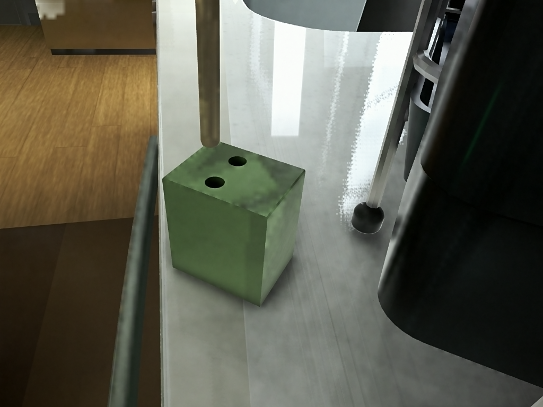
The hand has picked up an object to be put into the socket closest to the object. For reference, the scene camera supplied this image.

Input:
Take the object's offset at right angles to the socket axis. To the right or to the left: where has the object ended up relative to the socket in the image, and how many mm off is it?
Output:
To the left, 1 mm
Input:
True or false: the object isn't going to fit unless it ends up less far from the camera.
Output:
False
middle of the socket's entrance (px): (214, 182)
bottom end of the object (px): (210, 144)
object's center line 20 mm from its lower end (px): (209, 80)
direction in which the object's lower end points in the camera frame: [-0.08, 0.77, 0.63]
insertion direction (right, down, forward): [-0.07, 0.78, 0.63]
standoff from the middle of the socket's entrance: 17 mm
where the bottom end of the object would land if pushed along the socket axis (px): (211, 189)
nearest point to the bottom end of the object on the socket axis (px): (213, 138)
